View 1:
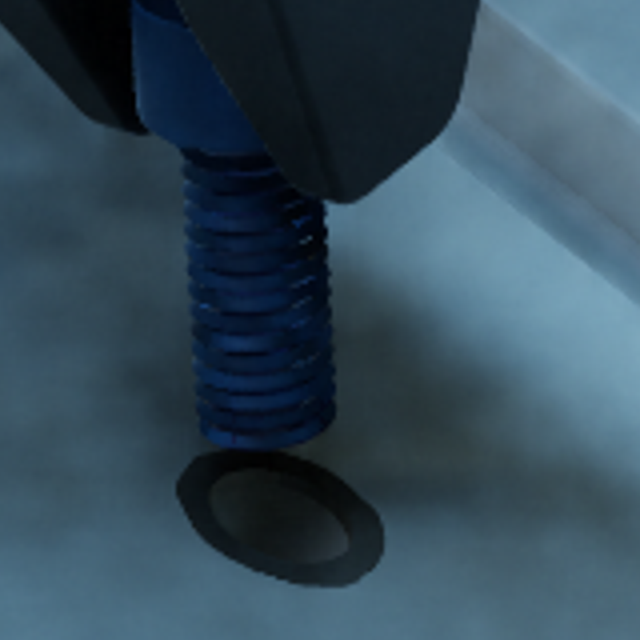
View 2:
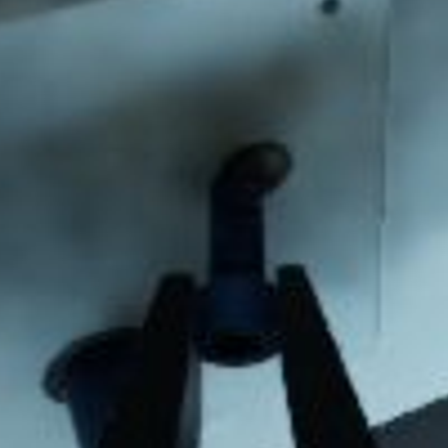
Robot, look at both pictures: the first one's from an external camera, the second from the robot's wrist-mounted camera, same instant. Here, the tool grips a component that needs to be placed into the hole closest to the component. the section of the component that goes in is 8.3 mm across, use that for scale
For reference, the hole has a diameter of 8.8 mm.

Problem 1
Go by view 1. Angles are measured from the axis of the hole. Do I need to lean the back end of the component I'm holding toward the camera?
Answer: Yes.
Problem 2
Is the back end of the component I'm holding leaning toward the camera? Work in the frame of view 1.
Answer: No.
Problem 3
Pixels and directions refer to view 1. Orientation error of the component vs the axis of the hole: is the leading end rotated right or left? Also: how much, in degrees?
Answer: right, 20°
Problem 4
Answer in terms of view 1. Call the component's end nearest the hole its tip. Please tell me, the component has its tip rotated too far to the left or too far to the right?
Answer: Too far to the right.
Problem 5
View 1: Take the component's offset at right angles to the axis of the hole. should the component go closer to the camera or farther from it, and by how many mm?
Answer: closer to the camera, 4.1 mm
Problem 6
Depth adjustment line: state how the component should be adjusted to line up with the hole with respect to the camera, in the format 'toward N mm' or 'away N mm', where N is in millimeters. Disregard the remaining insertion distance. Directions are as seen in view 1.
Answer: toward 4.1 mm
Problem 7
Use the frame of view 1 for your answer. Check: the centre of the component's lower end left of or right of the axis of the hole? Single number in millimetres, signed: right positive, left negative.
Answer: -2.8
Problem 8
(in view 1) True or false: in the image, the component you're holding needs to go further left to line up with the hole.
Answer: False
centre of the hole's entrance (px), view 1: (281, 516)
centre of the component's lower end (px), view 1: (266, 419)
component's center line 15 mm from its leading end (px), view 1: (253, 189)
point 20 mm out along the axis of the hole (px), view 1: (380, 245)
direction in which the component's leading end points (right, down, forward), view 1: [0.02, 0.89, 0.46]
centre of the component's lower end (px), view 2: (236, 184)
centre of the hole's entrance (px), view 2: (256, 171)
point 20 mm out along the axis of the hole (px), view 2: (303, 258)
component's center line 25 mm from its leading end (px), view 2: (237, 327)
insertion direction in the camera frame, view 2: [-0.42, -0.63, 0.65]
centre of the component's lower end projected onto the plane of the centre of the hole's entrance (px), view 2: (229, 171)
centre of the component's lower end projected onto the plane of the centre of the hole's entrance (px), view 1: (250, 463)
